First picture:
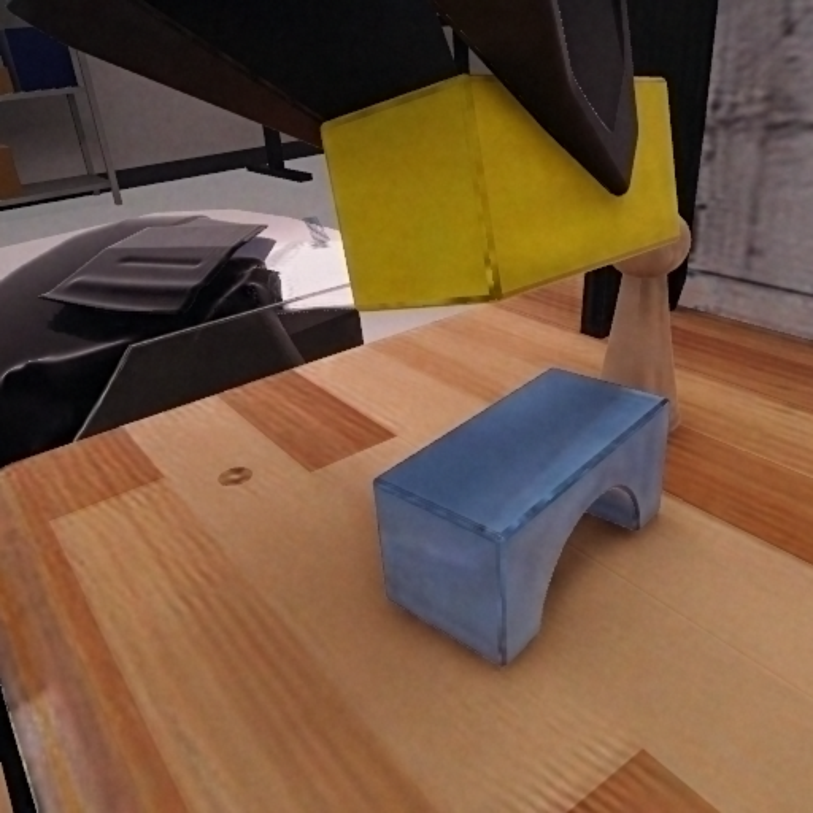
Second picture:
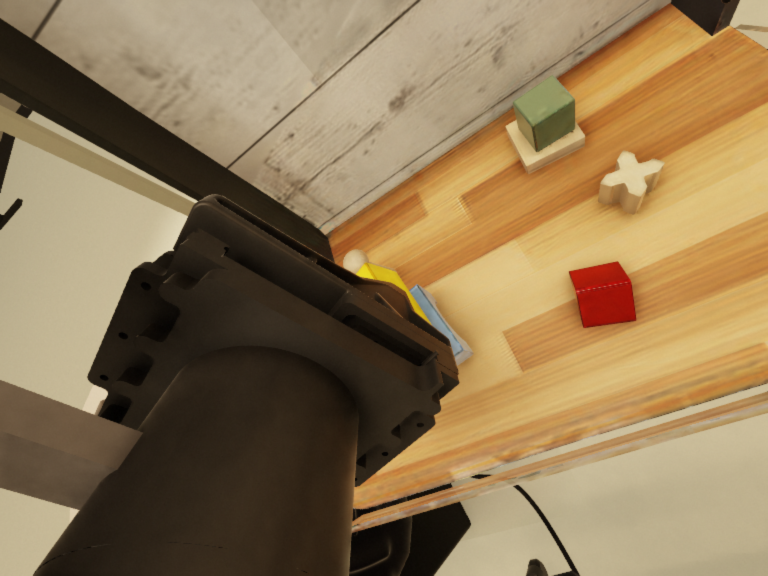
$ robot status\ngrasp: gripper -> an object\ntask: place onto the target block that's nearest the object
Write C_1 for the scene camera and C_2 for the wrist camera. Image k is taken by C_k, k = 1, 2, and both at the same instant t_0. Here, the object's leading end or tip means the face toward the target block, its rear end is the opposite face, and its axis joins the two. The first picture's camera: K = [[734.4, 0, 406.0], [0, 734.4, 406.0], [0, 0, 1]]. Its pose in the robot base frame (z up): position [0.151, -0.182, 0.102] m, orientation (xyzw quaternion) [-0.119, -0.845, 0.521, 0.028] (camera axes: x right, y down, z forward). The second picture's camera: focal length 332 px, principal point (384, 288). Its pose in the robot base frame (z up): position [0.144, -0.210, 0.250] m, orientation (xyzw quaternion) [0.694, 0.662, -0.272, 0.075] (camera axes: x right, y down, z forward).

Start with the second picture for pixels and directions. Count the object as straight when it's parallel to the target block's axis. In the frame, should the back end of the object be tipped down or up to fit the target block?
up
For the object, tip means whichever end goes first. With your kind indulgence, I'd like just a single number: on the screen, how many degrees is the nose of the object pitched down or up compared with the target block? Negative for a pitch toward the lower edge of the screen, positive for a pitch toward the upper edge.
+8.1°
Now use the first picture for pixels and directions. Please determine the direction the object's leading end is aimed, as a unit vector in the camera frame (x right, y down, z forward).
[0.18, 0.95, 0.24]
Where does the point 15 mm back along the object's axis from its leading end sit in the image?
(519, 186)
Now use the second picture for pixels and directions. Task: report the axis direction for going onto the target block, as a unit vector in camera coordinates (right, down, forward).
[0.48, 0.26, 0.84]
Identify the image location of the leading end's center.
(403, 319)
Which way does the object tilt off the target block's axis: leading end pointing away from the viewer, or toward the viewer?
toward
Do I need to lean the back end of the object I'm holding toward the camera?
Yes.
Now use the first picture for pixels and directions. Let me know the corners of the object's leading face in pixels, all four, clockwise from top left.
(352, 314), (551, 255), (682, 240), (498, 304)
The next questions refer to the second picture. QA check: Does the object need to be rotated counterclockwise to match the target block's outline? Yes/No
No
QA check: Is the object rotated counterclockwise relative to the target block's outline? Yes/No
Yes
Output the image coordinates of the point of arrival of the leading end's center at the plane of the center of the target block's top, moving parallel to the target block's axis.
(423, 327)
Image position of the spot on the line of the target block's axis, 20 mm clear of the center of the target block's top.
(411, 322)
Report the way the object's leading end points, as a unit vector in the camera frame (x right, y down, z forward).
[0.67, 0.18, 0.72]
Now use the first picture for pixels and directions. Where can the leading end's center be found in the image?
(531, 274)
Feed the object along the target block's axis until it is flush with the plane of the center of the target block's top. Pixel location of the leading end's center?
(531, 436)
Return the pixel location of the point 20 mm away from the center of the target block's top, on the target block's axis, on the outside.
(531, 340)
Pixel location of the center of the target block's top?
(531, 435)
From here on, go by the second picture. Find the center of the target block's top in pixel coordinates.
(422, 327)
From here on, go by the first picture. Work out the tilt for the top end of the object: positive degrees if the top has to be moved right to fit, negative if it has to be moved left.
+7.6°
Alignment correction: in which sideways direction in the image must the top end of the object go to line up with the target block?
Right
